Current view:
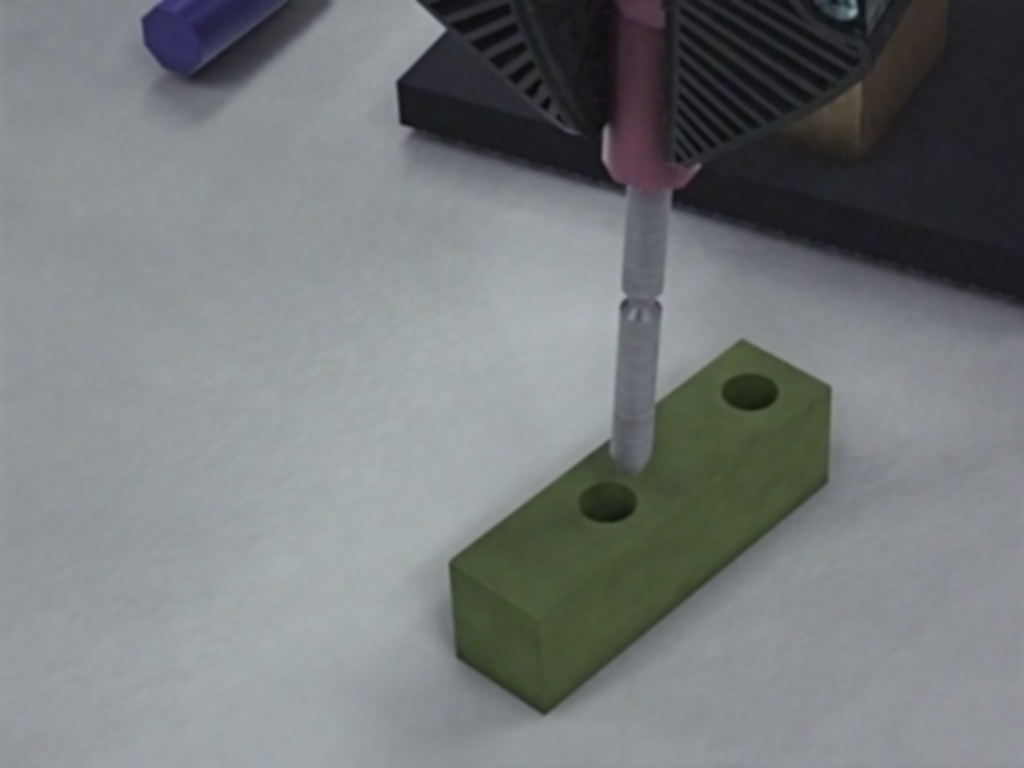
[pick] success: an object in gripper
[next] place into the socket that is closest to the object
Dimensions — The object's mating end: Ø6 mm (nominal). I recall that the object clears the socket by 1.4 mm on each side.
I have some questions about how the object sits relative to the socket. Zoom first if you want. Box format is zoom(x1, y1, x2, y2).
zoom(470, 350, 780, 660)
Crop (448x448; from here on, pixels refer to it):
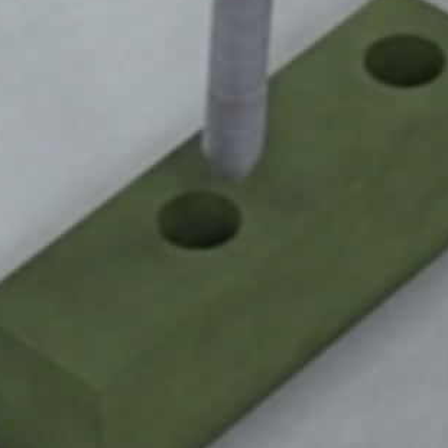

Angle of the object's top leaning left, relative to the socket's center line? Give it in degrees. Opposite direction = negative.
-4

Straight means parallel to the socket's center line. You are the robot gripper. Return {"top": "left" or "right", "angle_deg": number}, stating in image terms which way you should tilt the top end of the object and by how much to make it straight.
{"top": "left", "angle_deg": 4}

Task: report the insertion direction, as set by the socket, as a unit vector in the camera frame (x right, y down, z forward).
[0.05, 0.76, 0.65]

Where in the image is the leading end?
(230, 172)

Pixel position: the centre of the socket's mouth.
(198, 220)

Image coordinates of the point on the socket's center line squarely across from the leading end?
(197, 172)

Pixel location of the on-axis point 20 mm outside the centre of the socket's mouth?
(194, 72)

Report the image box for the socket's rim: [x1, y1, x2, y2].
[155, 191, 242, 250]

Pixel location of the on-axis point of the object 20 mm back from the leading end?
(241, 22)

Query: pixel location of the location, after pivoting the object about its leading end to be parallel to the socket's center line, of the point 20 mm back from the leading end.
(226, 21)

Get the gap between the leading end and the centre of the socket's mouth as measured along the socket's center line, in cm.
0.67 cm

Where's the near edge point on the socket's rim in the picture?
(199, 250)

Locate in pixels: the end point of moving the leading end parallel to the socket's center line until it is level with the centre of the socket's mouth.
(231, 221)
